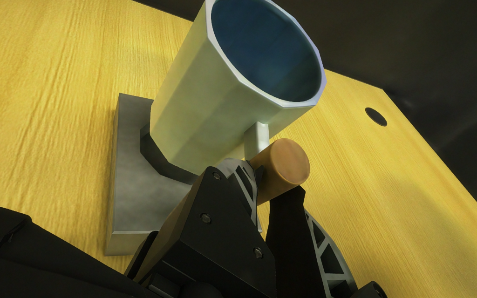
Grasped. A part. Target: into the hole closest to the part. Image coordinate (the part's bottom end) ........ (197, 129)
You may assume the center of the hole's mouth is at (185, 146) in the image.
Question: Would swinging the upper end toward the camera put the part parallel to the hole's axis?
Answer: No
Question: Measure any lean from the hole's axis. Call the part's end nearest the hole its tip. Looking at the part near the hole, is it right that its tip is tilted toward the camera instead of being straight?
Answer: No
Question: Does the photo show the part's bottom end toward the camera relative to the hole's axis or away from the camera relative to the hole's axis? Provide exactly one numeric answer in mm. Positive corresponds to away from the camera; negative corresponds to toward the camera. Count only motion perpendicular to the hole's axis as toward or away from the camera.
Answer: -13
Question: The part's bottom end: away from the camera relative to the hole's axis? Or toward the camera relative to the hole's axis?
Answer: Toward
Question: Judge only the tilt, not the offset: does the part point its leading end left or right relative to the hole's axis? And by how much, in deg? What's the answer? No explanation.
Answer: Left, 8 degrees
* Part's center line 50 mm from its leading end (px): (226, 96)
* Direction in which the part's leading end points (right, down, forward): [-0.51, 0.41, 0.76]
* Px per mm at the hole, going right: 1.1
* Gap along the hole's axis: 37 mm
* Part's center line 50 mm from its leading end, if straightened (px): (221, 82)
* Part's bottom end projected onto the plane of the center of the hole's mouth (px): (183, 157)
